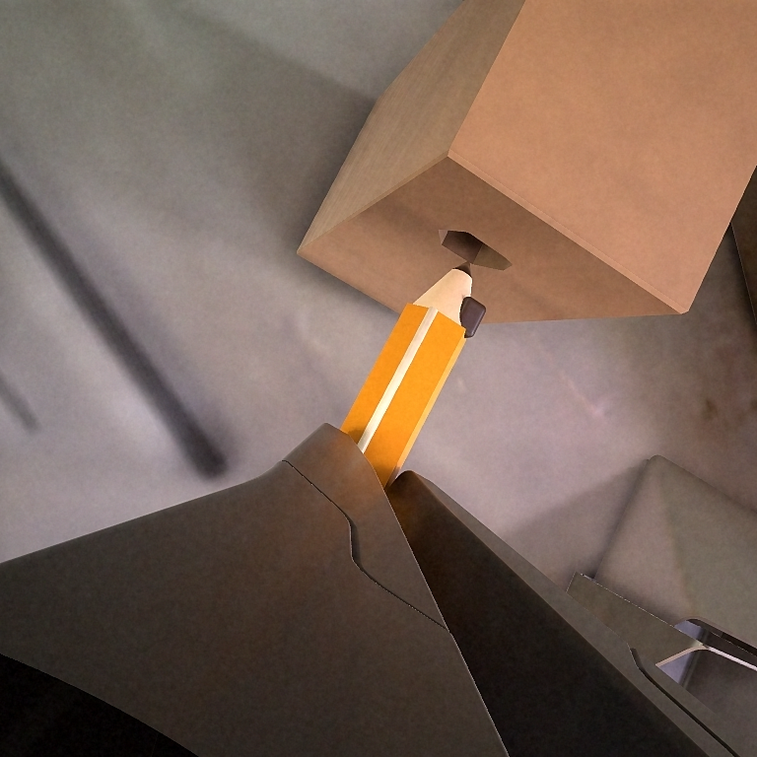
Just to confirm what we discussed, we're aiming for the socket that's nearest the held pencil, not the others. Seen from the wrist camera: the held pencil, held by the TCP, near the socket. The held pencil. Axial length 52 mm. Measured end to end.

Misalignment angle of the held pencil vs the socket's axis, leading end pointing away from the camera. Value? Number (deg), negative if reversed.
+4

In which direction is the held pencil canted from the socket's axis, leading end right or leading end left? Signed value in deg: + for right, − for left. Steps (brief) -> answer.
Leading end at (469, 260)
30 mm back along its center line: (369, 452)
If it were straight, that would be at (371, 454)
The difference has a component of 3.1 px left
At about 7.5 px/mm, that's 3.1 / 7.5 = 0.4 mm
Its rear end leans asin(0.4 / 30) = 1° that way, so its leading end points right
Answer: +1

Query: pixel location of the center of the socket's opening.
(472, 250)

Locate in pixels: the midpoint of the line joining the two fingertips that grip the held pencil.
(366, 475)

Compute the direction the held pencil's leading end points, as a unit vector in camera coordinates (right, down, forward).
[0.46, -0.87, 0.16]

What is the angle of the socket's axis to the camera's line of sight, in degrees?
72°

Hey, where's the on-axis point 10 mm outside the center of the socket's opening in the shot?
(440, 313)

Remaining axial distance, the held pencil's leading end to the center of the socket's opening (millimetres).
1.4 mm

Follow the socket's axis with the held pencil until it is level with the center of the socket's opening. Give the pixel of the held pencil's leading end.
(473, 251)

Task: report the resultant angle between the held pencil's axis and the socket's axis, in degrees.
4°
